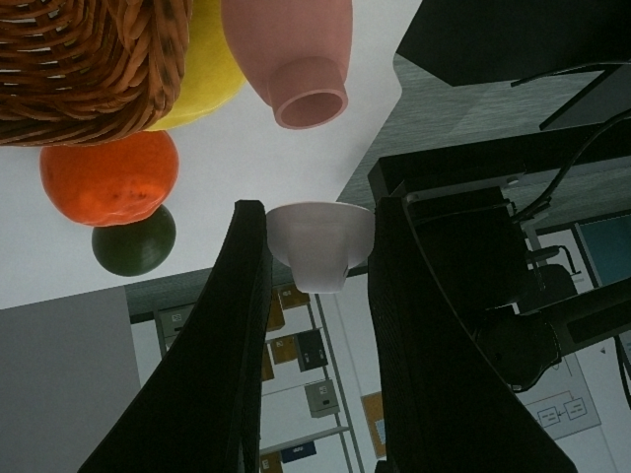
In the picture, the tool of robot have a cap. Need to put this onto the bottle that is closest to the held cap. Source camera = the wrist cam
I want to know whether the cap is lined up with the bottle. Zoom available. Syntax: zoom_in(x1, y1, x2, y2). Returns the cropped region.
zoom_in(140, 50, 460, 370)
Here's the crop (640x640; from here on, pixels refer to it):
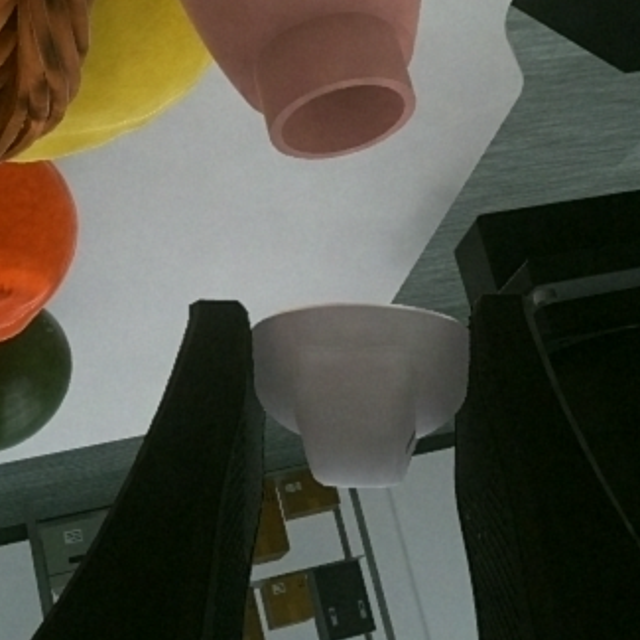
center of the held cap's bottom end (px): (362, 332)
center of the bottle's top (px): (343, 121)
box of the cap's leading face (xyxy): [250, 299, 473, 358]
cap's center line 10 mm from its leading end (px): (360, 409)
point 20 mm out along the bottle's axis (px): (384, 266)
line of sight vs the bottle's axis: 62°
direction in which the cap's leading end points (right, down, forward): [0.03, -0.97, 0.22]
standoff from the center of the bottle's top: 24.9 mm
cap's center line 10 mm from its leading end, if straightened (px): (382, 406)
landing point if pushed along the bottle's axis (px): (315, 158)
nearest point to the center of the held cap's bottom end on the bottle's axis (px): (394, 304)
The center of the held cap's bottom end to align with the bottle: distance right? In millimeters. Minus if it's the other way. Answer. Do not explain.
+4.8
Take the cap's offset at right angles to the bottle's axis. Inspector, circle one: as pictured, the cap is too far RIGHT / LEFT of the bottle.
Left
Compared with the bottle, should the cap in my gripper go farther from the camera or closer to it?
It should go closer to the camera.
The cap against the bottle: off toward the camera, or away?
away
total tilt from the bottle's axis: 16°
